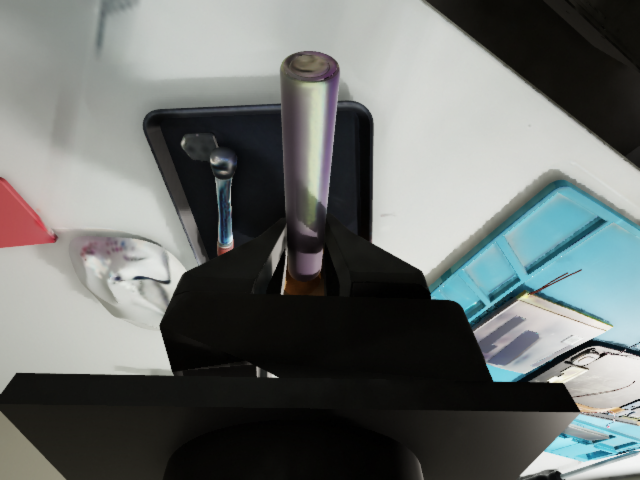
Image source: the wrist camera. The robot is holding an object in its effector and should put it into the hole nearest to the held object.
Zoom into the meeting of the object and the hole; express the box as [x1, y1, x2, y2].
[210, 150, 370, 310]
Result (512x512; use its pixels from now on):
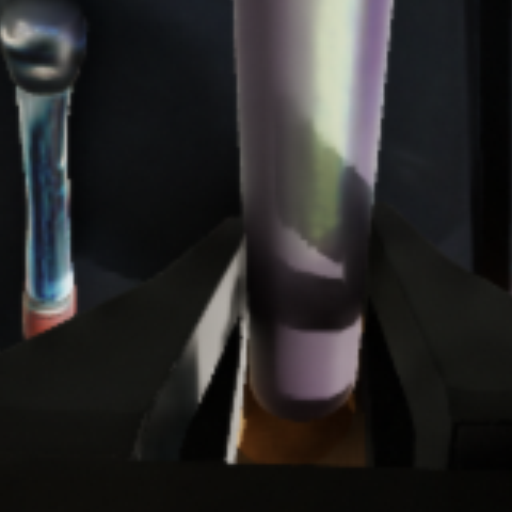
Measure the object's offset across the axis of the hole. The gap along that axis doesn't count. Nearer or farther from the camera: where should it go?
nearer
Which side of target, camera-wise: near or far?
Far.
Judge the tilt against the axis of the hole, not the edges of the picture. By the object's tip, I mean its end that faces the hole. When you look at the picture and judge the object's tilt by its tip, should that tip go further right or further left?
The tip should go further right.
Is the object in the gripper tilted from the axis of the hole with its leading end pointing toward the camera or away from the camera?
Toward
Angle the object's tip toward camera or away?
away
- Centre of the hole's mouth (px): x=289, y=408
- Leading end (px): x=300, y=376
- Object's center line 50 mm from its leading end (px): x=307, y=165
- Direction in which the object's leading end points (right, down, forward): [-0.05, 0.59, 0.81]
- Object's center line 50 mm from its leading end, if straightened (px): x=258, y=183
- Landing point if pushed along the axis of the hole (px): x=303, y=389
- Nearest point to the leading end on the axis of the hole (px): x=286, y=394
